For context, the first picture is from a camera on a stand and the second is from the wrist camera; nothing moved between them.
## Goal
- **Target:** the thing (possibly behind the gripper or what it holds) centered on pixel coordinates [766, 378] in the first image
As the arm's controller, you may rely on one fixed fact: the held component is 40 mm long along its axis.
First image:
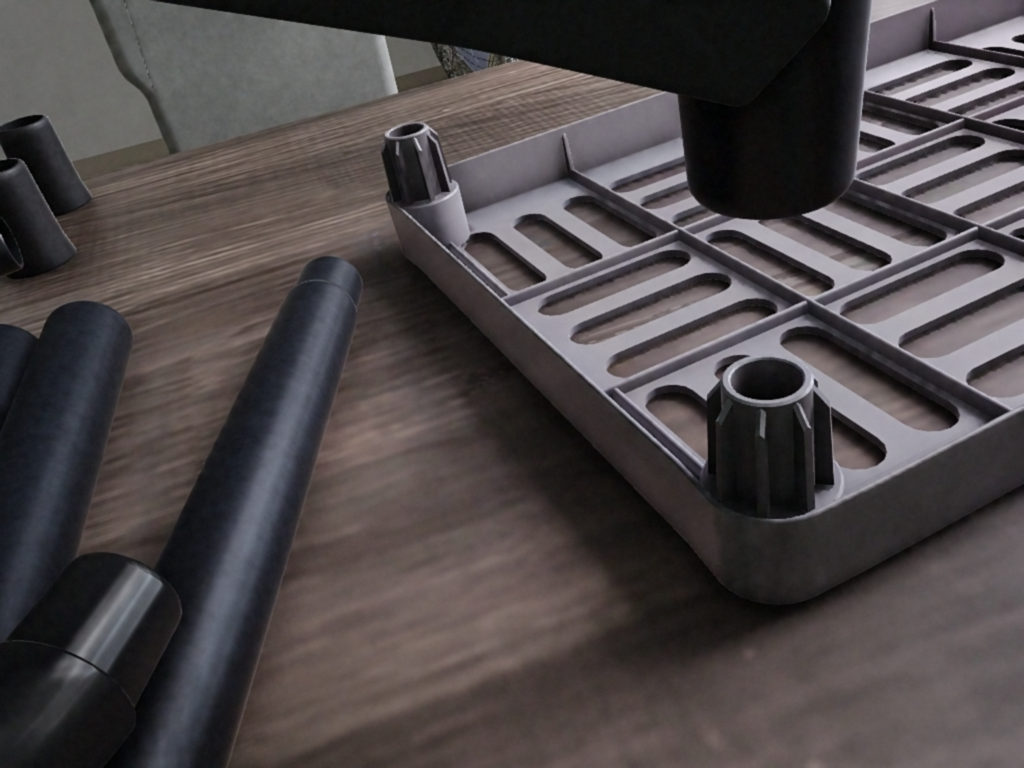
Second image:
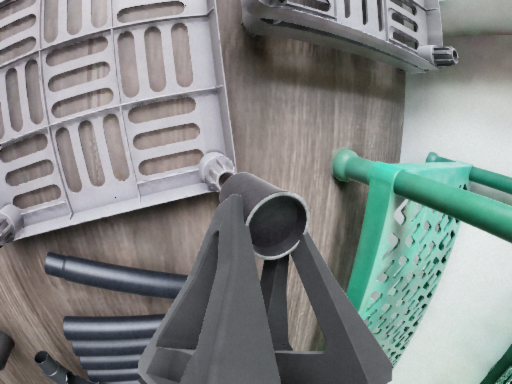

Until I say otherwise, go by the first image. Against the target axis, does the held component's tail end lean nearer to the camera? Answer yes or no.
Yes

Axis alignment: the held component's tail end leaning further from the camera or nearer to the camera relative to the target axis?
Nearer

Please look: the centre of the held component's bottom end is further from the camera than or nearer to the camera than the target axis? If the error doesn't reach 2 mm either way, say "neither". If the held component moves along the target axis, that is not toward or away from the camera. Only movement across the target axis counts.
Further
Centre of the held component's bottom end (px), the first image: (769, 184)
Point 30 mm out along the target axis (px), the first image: (763, 203)
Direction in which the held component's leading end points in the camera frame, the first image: [0.18, 0.78, 0.60]
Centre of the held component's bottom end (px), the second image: (240, 193)
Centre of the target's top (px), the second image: (227, 181)
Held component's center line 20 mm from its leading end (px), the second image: (256, 208)
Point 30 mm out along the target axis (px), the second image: (242, 196)
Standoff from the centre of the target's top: 31.7 mm
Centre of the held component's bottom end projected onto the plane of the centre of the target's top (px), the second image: (224, 178)
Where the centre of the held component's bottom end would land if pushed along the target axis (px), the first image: (772, 368)

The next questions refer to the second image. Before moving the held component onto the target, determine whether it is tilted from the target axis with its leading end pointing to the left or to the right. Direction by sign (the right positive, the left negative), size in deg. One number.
-2.7

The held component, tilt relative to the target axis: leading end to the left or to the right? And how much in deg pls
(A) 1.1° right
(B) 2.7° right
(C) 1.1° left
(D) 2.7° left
D
